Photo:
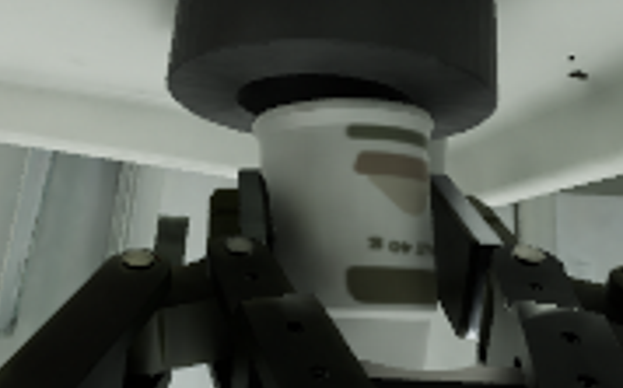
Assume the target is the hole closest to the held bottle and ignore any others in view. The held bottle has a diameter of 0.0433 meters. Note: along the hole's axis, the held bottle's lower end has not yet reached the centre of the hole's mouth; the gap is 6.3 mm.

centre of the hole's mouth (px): [323, 105]
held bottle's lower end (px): [340, 122]
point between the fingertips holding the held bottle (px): [336, 207]
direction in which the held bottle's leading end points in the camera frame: [0.03, -0.95, 0.30]
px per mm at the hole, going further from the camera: 1.2
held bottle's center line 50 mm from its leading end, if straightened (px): [328, 334]
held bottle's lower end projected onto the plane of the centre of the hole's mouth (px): [341, 98]
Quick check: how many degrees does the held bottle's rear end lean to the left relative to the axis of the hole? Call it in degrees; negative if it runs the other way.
-5
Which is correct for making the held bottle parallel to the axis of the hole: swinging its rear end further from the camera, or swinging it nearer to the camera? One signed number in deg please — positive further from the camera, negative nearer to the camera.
-2
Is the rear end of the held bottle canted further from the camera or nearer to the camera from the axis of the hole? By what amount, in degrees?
further, 2°
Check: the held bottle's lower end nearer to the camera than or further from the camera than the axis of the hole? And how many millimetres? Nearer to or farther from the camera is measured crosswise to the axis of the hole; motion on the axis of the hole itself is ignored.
Unclear from this view: probably between 12 mm nearer and 1 mm further. A closer look or another angle would help.
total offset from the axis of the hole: 8 mm
